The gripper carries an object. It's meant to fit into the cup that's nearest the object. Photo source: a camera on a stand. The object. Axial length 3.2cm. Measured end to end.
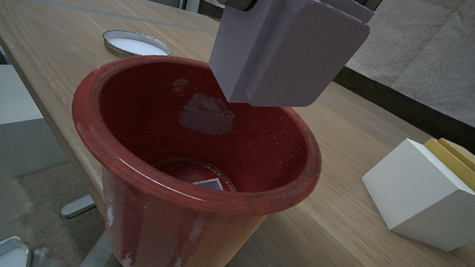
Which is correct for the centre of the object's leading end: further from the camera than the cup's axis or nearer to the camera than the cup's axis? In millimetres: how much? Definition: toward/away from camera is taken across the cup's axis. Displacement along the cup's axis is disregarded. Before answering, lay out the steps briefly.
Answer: Leading end at [257, 85], cup at [221, 104]
Gap along the axis ≈ 14.7 mm
Pushed straight in, it lands at [242, 118]
Its miss has a component of 4.5 px nearer to the camera
Scale that way ≈ 1.19 px/mm
Offset = 4.5 / 1.19 = 3.8 mm
So: 3.8 mm nearer
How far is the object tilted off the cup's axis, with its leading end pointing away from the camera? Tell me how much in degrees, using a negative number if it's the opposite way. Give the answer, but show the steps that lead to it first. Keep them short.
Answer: If it were straight, the object would be seen about 71° from end-on
It's seen about 63° from end-on
Its upper end leans 71 - 63 = 8° nearer to the camera, so its leading end points further from the camera
So: 8
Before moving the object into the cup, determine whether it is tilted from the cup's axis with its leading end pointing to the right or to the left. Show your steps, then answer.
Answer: Leading end at [257, 85]
20 mm back along its center line: [288, 28]
If it were straight, that would be at [285, 25]
The difference has a component of 3.0 px to the right
At about 3.43 px/mm, that's 3.0 / 3.43 = 0.9 mm
Its upper end leans asin(0.9 / 20) = 3° that way, so its leading end points to the left
So: Left
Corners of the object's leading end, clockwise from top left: [207, 64], [277, 73], [303, 104], [227, 102]
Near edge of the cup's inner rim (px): [180, 178]
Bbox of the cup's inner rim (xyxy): [97, 58, 311, 190]
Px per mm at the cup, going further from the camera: 1.2
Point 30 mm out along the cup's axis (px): [249, 26]
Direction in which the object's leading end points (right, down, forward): [-0.36, 0.64, 0.67]
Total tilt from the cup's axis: 9°
